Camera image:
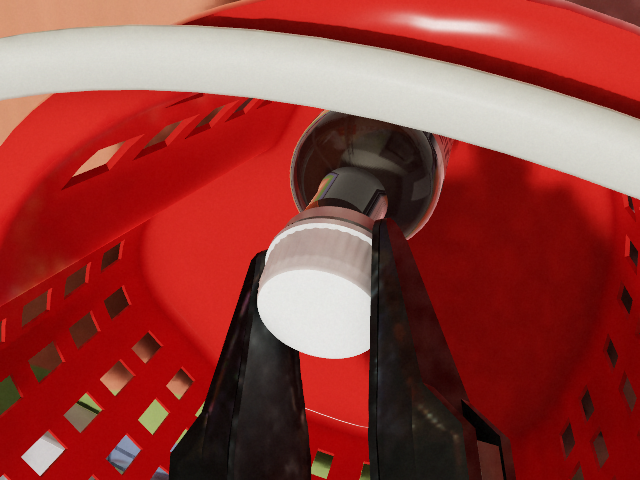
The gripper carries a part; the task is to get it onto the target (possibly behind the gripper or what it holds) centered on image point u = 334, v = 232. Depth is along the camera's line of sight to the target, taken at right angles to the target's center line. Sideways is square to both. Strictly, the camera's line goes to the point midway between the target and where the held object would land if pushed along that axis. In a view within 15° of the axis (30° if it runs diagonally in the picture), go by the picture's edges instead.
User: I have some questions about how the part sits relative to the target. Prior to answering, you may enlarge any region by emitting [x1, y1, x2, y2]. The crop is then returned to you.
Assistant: [250, 170, 450, 370]
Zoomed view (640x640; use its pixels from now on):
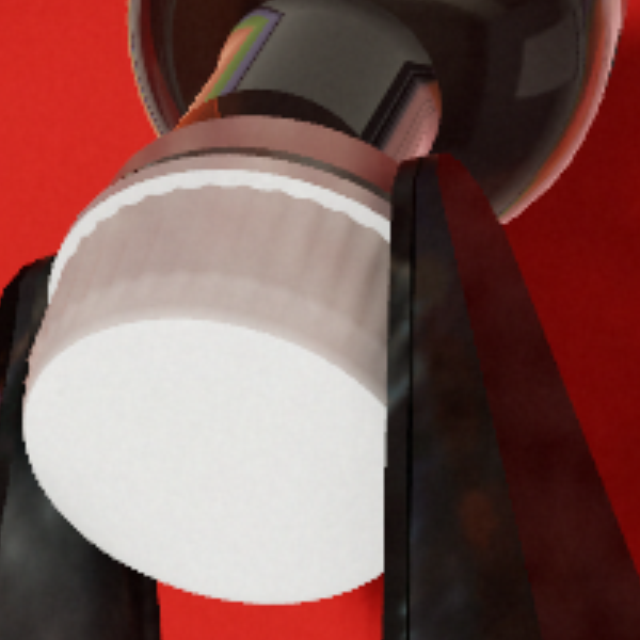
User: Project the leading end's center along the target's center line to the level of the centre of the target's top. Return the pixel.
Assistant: (328, 177)
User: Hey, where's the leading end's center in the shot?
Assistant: (283, 267)
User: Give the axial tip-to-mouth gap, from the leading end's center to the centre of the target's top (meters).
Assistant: 0.012
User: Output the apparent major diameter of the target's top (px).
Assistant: 240
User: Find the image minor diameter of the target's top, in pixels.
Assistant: 206
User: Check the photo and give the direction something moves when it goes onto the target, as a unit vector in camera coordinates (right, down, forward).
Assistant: [0.26, -0.44, 0.86]
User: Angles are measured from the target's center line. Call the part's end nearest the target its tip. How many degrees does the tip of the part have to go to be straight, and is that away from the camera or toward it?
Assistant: 12.0°, away from the camera
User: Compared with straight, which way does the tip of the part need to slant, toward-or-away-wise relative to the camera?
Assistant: Away from the camera
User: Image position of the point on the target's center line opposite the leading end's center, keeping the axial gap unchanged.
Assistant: (220, 289)
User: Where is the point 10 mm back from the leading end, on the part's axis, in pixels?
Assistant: (243, 396)
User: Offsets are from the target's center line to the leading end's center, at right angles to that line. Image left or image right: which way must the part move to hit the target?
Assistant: Image left
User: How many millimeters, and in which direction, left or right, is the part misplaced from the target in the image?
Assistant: 2 mm, right
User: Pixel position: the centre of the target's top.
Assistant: (270, 199)
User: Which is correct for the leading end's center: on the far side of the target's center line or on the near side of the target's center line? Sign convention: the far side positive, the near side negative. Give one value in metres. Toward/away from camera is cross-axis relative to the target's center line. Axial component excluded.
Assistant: -0.003
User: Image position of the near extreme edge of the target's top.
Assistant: (320, 103)
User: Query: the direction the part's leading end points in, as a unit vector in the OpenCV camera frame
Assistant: [0.23, -0.64, 0.73]
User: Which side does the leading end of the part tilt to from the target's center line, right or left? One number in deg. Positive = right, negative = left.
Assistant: -6.7
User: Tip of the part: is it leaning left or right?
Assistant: Left.
